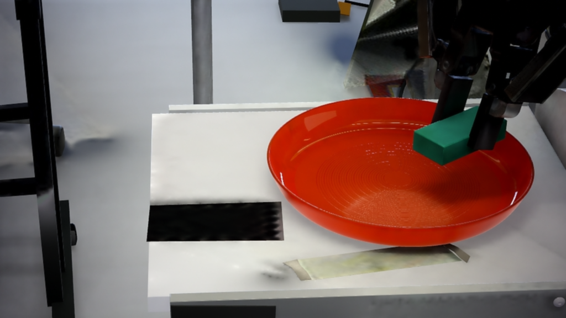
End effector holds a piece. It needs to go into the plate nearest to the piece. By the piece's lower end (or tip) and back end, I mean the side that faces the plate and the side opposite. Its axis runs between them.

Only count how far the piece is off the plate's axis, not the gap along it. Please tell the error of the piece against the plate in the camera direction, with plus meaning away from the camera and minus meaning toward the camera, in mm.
-12.3 mm
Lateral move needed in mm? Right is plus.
-38.7 mm
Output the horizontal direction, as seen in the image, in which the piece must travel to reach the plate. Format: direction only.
left
